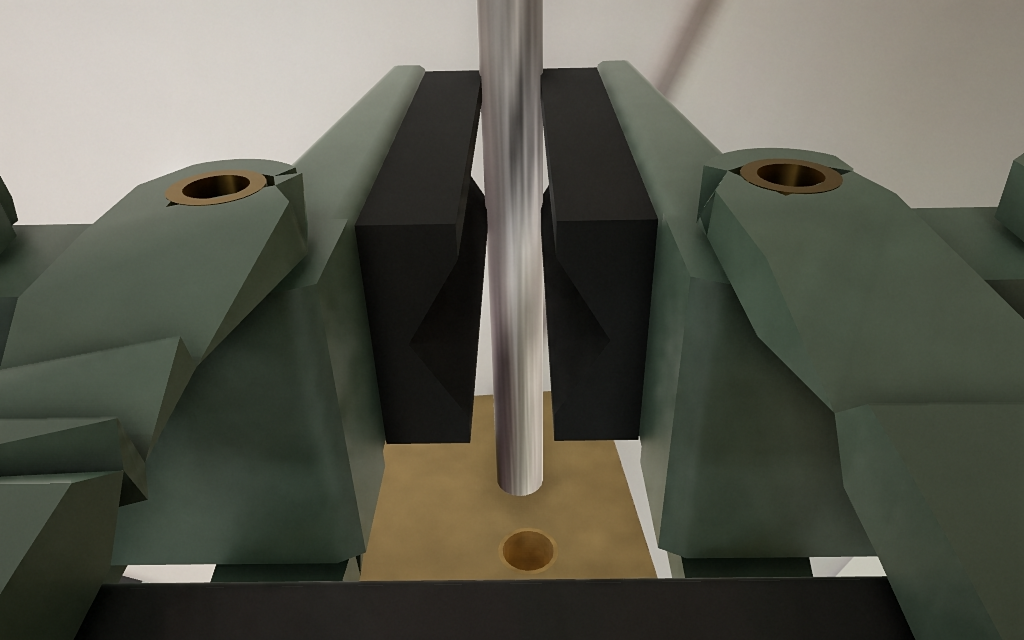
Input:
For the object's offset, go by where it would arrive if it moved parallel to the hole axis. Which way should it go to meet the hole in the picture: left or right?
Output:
Right
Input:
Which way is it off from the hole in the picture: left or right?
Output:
Left
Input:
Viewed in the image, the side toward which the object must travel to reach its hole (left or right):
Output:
Right
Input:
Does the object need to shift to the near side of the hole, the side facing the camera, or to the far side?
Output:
near
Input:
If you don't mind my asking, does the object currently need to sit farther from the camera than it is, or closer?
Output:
closer
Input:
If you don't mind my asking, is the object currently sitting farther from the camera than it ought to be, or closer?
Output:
farther
